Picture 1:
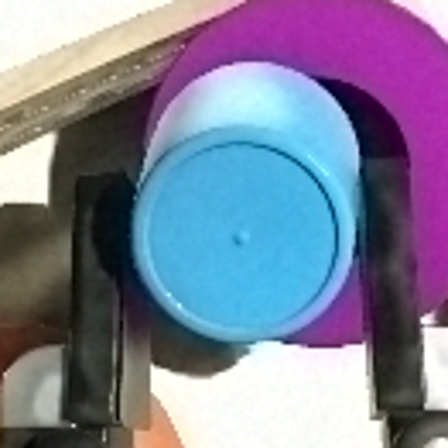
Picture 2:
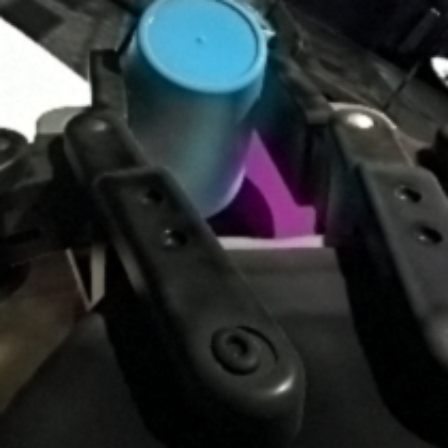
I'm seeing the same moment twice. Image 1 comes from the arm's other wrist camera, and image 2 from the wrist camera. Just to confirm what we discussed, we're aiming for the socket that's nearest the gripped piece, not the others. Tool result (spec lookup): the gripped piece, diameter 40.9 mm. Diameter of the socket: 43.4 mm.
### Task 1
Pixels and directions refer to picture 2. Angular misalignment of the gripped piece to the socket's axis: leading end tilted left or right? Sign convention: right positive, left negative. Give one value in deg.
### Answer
-9

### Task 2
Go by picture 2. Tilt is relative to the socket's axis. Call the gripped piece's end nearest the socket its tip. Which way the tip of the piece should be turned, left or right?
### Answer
It should be turned to the right.

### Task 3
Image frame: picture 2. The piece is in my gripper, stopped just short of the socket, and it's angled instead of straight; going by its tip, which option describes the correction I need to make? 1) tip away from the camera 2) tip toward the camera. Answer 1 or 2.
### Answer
2

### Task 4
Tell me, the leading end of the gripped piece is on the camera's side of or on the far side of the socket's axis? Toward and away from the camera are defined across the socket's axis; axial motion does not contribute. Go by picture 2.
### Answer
far side

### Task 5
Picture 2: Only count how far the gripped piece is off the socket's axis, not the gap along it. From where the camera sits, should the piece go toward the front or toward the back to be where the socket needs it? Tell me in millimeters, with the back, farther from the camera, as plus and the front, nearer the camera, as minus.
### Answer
-4.2 mm

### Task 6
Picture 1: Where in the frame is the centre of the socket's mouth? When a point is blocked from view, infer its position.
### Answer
(316,172)

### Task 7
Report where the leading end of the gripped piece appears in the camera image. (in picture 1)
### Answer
(254,169)

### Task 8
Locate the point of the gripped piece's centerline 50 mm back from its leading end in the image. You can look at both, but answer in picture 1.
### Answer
(241,233)

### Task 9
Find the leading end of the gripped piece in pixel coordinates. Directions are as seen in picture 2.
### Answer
(172,153)

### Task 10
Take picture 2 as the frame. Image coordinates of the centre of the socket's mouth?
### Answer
(203,222)

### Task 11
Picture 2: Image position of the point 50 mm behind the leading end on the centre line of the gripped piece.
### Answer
(199,46)

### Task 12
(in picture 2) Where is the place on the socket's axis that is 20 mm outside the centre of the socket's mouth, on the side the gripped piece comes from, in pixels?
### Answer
(202,190)

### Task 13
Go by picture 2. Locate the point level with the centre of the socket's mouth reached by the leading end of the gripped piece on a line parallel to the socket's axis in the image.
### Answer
(176,209)

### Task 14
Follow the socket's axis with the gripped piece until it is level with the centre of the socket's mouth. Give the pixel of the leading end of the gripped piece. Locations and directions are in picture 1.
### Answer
(282,151)

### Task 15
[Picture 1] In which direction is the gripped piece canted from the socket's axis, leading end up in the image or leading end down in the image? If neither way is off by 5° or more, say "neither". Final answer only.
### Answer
neither

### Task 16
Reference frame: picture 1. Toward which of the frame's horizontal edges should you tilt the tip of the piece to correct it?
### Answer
Toward the bottom edge
